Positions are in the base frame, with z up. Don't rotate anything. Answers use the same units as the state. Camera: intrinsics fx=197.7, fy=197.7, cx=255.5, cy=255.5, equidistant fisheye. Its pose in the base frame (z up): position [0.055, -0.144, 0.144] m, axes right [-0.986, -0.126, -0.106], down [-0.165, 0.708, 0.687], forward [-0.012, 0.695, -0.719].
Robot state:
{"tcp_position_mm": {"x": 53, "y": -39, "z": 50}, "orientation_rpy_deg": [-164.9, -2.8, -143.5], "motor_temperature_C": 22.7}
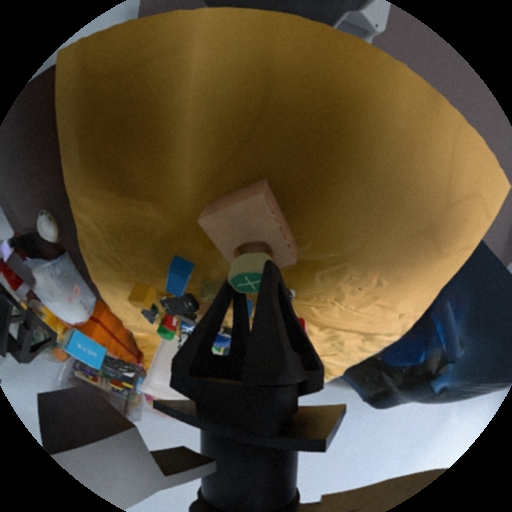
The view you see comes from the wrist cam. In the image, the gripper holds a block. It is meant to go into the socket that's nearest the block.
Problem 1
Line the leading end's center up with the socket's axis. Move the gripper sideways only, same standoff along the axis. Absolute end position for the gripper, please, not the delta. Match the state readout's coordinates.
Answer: {"x": 55, "y": -36, "z": 50}
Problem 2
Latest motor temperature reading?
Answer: 22.7 C
